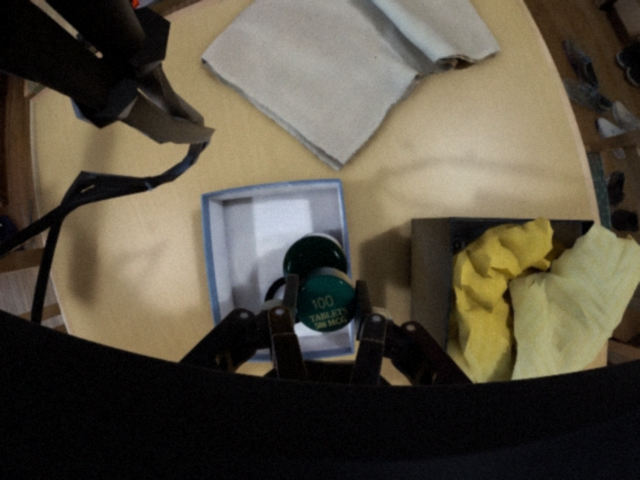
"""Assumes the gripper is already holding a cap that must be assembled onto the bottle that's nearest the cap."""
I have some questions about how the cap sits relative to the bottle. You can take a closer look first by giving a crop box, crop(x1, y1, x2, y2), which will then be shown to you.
crop(250, 230, 380, 360)
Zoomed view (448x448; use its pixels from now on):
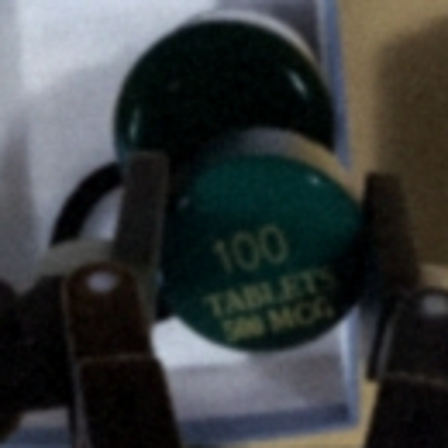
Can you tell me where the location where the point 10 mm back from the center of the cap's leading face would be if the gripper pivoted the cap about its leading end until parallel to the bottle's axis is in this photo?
[261, 236]
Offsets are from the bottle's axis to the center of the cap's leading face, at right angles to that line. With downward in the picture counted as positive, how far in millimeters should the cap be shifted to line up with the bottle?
-13 mm
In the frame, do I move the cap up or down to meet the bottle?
up
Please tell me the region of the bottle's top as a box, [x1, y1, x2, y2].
[142, 73, 296, 225]
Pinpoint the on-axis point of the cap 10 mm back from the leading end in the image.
[261, 244]
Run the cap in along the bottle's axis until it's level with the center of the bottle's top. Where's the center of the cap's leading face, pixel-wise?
[261, 213]
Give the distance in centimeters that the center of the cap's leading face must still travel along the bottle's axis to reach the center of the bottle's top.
Can't tell exactly from nearly end-on: about 0.4 to 2.7 cm. A side view would settle it.
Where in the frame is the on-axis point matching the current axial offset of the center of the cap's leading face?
[216, 157]
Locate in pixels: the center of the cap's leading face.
[261, 224]
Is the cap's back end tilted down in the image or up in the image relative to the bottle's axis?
Down
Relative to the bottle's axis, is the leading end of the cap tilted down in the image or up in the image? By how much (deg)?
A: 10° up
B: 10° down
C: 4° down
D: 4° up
A
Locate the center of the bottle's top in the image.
[218, 150]
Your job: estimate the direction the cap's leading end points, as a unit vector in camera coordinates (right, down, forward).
[0.01, -0.23, 0.97]
